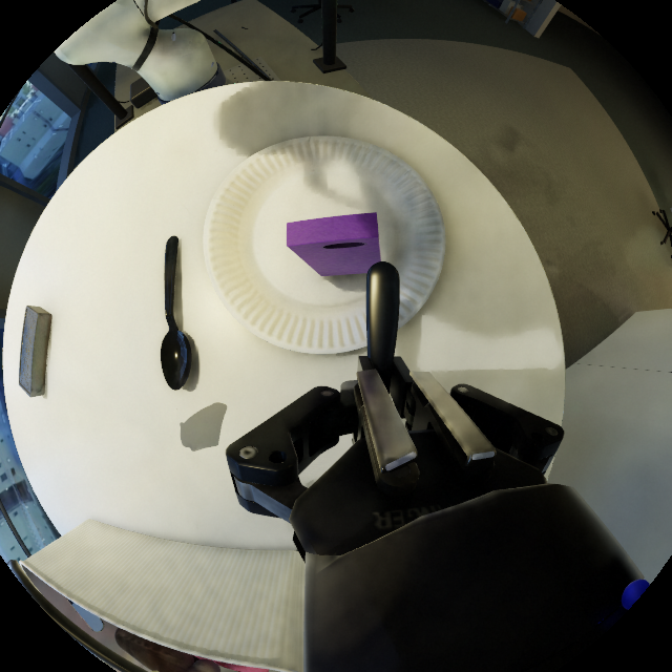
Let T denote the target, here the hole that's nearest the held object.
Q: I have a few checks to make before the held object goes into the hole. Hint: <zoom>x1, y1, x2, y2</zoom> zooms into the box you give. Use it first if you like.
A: <zoom>280, 200, 450, 370</zoom>
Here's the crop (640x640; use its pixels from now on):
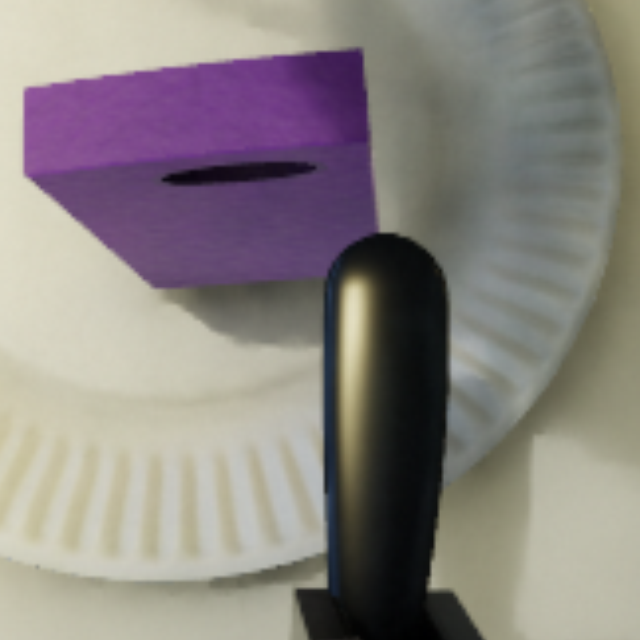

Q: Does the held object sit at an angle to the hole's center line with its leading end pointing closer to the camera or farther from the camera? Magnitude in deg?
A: closer, 1°

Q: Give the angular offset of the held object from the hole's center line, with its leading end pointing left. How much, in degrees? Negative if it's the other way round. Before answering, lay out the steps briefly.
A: Leading end at [385, 234]
50 mm back along its center line: [381, 545]
If it were straight, that would be at [402, 545]
The difference has a component of 21.1 px left
At about 6.31 px/mm, that's 21.1 / 6.31 = 3.3 mm
Its back end leans asin(3.3 / 50) = 4° that way, so its leading end points right
So: -4

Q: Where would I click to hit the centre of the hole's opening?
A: [238, 173]

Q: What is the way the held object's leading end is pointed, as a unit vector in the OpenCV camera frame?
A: [0.03, -1.00, -0.01]

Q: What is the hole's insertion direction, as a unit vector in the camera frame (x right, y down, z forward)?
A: [-0.04, -1.00, 0.01]

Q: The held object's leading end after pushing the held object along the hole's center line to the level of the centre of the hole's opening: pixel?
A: [380, 170]
